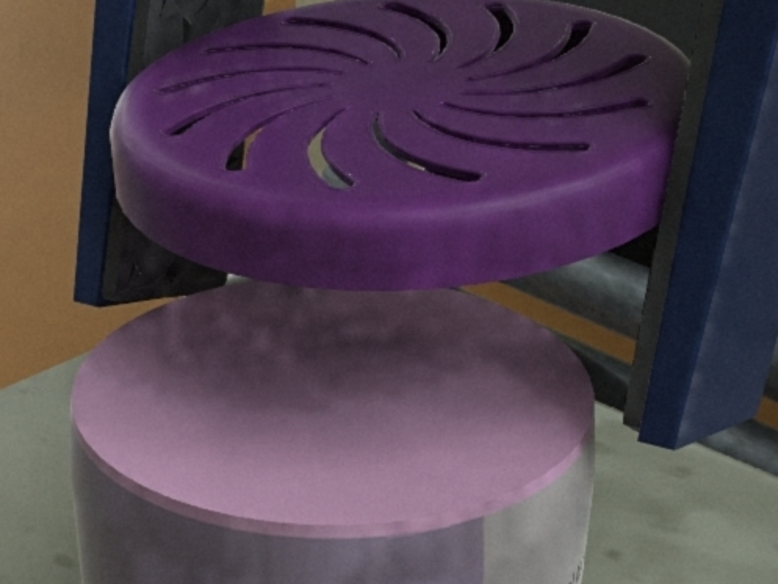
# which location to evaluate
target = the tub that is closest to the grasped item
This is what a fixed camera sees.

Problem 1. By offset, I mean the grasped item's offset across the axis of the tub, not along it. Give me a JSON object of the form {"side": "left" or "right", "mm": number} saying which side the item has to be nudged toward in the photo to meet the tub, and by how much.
{"side": "left", "mm": 7}
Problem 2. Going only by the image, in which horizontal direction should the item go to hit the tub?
Leftward
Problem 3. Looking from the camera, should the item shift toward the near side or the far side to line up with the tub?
Near side
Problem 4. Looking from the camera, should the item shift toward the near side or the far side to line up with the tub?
Near side
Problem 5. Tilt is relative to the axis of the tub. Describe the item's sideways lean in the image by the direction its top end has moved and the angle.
Left, 2°
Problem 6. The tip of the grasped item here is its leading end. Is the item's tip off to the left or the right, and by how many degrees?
The right, 2°
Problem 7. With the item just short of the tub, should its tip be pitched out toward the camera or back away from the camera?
Out toward the camera
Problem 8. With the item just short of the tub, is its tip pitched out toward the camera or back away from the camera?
Back away from the camera
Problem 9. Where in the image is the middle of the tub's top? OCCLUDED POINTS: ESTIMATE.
(326, 385)
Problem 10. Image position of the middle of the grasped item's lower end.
(399, 156)
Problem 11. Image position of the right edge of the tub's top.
(595, 389)
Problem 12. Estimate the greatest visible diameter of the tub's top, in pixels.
523 px
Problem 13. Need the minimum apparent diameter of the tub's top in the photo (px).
249 px
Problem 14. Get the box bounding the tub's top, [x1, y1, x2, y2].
[70, 275, 594, 524]
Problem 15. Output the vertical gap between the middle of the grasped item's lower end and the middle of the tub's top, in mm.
22 mm
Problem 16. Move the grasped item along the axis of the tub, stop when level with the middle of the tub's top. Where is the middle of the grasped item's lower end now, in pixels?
(394, 336)
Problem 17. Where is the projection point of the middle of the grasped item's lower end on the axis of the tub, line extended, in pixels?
(328, 200)
